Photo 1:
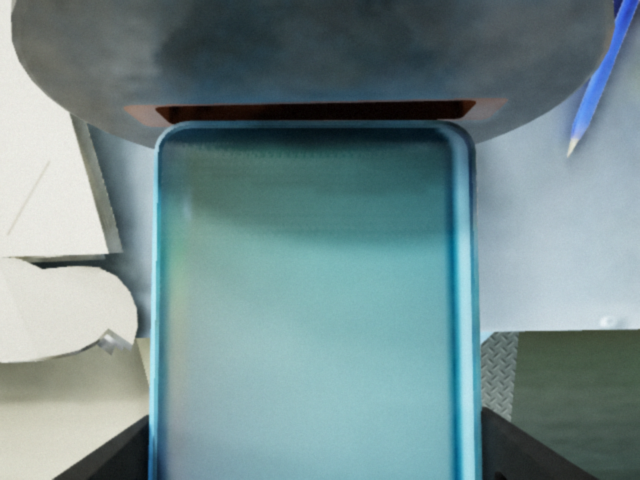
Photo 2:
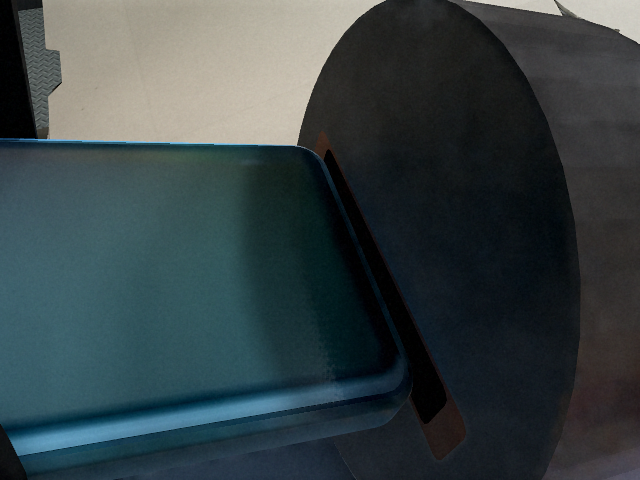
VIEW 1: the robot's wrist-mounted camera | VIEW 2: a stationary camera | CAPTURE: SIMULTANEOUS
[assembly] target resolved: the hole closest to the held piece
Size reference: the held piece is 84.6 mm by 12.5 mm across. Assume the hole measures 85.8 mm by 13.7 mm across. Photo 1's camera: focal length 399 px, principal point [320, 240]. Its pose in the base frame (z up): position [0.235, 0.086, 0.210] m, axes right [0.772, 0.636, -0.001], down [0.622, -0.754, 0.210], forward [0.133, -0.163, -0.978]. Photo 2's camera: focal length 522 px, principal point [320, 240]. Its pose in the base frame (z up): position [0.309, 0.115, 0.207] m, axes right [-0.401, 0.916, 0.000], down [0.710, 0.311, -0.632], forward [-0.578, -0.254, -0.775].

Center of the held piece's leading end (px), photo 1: [315, 125]
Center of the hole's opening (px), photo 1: [315, 113]
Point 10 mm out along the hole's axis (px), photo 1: [316, 148]
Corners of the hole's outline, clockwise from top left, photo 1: [151, 106], [479, 99], [461, 119], [171, 124]
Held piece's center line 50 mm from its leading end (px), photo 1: [315, 309]
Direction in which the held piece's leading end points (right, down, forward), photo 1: [0.00, -1.00, 0.05]
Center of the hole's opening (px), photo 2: [369, 265]
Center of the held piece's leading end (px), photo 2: [357, 262]
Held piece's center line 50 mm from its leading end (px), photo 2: [162, 274]
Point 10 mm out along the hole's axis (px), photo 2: [335, 267]
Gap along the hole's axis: 4.1 mm
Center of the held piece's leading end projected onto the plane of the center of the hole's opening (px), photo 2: [371, 261]
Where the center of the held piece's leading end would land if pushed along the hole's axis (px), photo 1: [315, 110]
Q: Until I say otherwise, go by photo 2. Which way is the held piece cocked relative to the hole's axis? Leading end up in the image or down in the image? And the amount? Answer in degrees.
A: 0 degrees
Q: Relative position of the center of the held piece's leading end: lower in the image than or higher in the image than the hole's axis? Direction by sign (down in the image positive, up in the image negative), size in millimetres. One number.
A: -1.1
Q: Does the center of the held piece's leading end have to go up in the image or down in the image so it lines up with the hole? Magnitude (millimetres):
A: Down, 1.1 mm
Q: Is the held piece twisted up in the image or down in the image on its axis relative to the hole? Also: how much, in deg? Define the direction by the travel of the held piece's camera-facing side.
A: 0 degrees
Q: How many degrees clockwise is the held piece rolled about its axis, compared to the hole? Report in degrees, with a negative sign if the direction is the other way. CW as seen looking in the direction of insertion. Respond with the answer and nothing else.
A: 0
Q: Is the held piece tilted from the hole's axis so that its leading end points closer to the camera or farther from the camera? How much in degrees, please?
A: Closer, 1 degree
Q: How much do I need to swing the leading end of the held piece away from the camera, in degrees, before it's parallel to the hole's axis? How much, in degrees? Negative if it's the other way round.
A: 1
